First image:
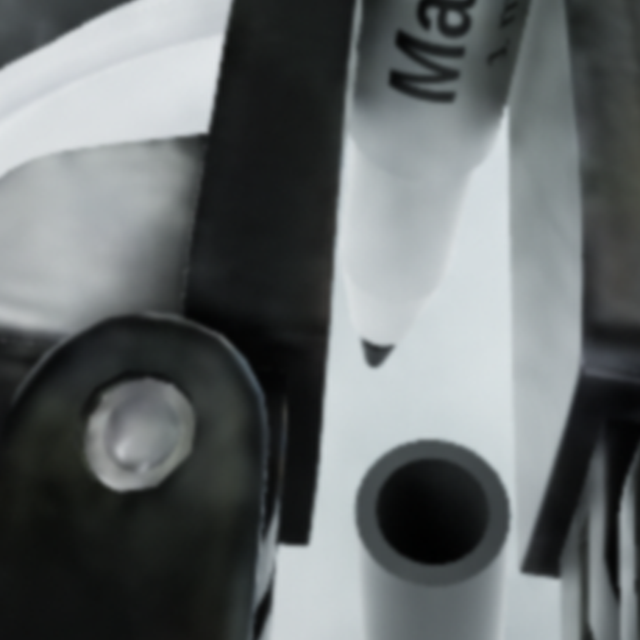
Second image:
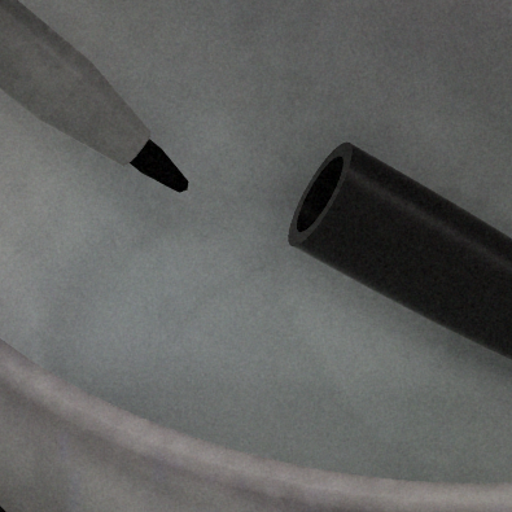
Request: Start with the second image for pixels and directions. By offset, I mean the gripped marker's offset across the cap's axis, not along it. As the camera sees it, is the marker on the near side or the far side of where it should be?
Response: the near side
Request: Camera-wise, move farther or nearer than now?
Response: Farther
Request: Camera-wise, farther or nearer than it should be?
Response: Nearer
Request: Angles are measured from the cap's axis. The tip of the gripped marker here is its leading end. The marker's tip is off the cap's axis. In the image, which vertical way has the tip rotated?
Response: Down
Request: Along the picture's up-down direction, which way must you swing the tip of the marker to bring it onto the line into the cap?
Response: Upward
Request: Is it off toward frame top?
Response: No
